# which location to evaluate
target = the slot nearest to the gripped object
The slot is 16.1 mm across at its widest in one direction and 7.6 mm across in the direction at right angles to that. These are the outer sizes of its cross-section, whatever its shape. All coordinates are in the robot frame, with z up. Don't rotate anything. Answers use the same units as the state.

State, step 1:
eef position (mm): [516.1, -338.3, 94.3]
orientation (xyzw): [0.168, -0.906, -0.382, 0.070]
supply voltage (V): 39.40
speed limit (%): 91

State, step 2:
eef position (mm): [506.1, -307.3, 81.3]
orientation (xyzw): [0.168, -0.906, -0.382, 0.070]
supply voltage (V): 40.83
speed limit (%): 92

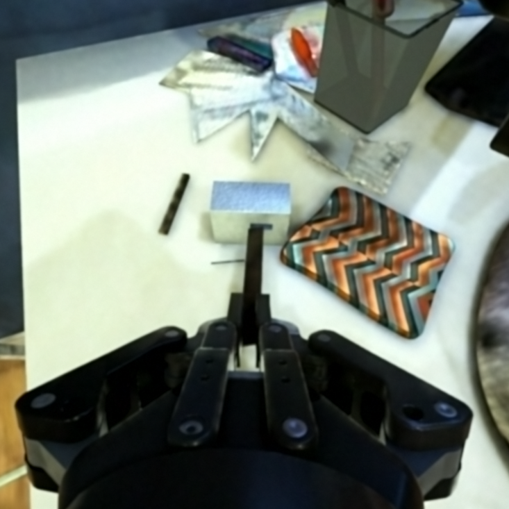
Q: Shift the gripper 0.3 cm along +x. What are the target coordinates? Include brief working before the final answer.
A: Now at [506.1, -307.3, 81.3]
Move by [3.0, 0.0, 0.0]
x: 506.1 + 3.0 = 509.1
y: -307.3 + 0.0 = -307.3
z: 81.3 + 0.0 = 81.3
So: [509.1, -307.3, 81.3]

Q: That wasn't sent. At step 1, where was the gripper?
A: [516.1, -338.3, 94.3]
